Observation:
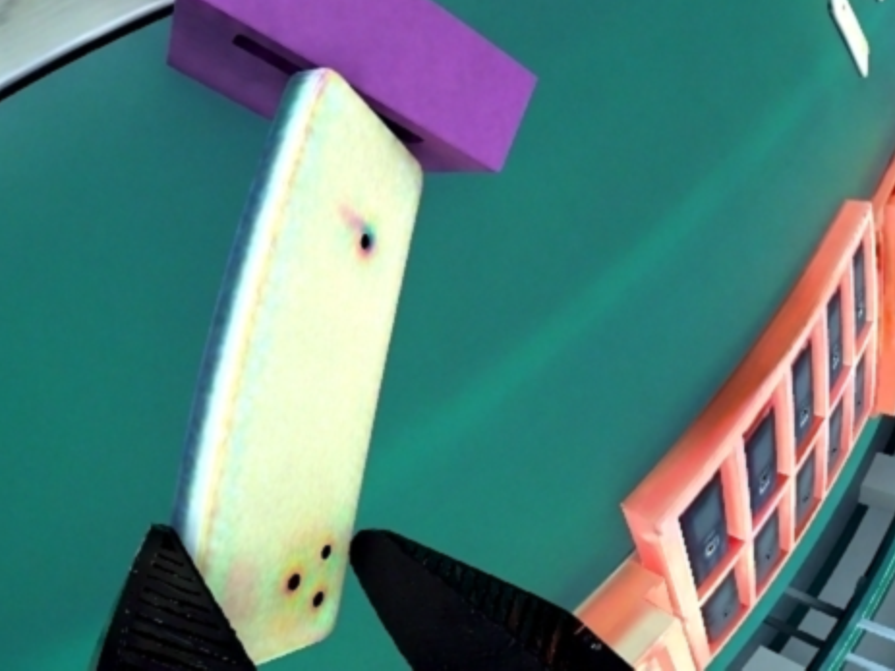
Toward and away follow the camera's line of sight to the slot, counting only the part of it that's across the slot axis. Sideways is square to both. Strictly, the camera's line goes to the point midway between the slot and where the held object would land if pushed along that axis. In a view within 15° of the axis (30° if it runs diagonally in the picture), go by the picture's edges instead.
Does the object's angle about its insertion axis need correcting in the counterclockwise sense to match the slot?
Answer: Yes.
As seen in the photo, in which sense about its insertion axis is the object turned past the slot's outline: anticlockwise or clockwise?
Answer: clockwise
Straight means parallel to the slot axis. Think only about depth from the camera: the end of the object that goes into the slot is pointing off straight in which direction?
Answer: Away from the camera
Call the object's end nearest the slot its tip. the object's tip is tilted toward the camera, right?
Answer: no
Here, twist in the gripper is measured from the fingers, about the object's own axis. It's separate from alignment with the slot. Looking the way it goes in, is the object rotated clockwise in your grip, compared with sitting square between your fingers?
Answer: Yes
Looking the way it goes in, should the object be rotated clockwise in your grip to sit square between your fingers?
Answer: No
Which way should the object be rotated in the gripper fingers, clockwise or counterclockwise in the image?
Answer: Counterclockwise
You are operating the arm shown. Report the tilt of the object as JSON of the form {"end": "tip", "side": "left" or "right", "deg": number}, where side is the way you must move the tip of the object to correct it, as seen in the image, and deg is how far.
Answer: {"end": "tip", "side": "right", "deg": 7.7}
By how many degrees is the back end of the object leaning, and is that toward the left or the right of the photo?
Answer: 7.7°, toward the right.
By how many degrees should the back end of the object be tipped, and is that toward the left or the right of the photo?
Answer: 7.7°, toward the left.
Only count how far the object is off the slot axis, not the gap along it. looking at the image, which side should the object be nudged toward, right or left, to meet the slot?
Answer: left
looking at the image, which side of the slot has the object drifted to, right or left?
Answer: right
